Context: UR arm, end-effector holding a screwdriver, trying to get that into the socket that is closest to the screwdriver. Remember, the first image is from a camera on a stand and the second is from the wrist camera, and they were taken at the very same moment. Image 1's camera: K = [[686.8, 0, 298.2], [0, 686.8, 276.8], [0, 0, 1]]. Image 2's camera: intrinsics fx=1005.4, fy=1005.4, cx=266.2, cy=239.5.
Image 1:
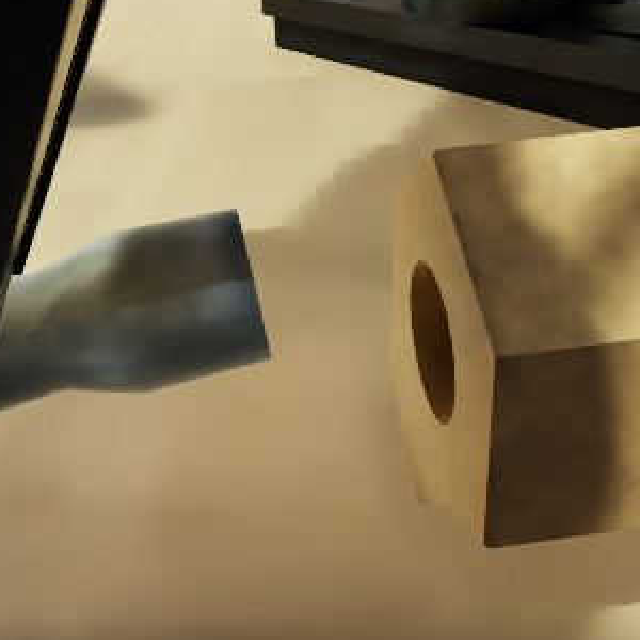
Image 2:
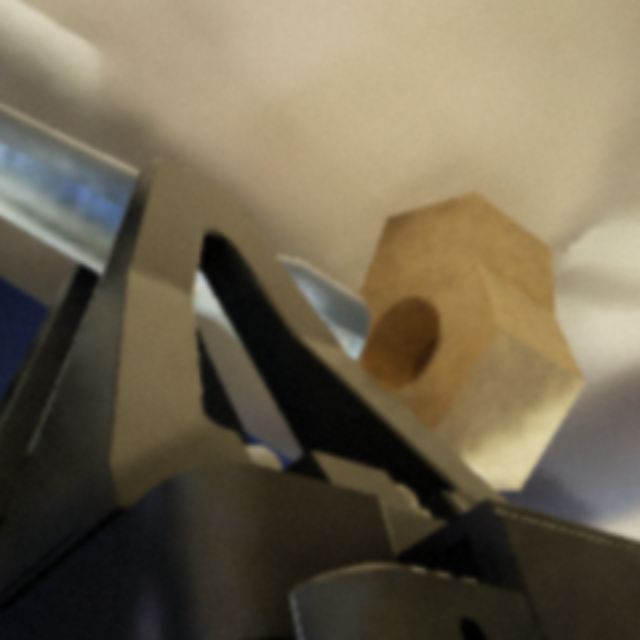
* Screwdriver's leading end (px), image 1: (254, 284)
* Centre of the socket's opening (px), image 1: (430, 341)
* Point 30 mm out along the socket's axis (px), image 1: (174, 374)
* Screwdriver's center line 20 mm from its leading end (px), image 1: (71, 326)
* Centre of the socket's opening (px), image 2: (400, 342)
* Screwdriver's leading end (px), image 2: (337, 341)
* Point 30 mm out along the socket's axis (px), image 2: (285, 274)
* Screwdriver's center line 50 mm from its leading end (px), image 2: (85, 204)
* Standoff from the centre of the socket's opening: 19.6 mm
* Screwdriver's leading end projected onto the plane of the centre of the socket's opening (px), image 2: (413, 384)
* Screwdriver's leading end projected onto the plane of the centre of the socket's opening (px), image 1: (430, 262)
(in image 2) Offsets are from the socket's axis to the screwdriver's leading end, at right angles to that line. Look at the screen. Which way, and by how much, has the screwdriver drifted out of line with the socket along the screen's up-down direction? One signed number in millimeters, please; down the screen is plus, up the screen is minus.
+5.5 mm
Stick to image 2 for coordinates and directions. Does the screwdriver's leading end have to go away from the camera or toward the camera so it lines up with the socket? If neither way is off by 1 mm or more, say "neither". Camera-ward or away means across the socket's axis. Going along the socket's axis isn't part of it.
Away
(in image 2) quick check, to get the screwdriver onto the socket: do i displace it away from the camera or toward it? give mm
away from the camera, 8.8 mm
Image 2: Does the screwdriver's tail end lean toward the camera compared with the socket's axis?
No
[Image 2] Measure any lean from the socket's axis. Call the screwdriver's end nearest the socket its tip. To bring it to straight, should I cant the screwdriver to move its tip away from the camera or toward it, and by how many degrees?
Tip away from the camera, 6°
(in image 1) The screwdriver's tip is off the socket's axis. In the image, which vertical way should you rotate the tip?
Down
